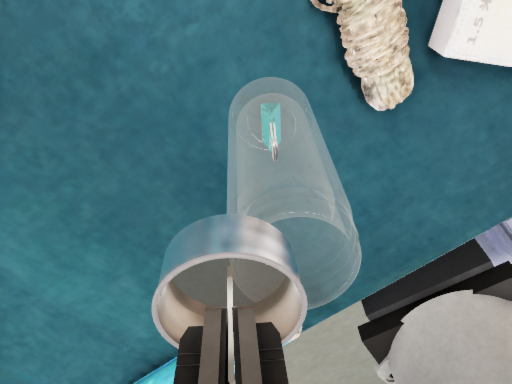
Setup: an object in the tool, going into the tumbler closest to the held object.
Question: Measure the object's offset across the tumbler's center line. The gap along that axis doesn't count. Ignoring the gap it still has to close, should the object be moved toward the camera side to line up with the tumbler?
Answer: No

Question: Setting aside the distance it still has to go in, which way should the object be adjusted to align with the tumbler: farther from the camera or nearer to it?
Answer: Farther

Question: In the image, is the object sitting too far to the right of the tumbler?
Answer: No

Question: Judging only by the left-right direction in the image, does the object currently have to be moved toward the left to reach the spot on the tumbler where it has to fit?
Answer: No

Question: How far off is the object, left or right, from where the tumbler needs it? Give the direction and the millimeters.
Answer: 27.3 mm left

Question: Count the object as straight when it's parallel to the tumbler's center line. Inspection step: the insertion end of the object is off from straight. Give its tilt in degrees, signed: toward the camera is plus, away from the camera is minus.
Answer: 2°

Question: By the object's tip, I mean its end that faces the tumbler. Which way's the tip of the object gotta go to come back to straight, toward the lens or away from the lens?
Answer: Away

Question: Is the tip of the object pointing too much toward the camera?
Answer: Yes
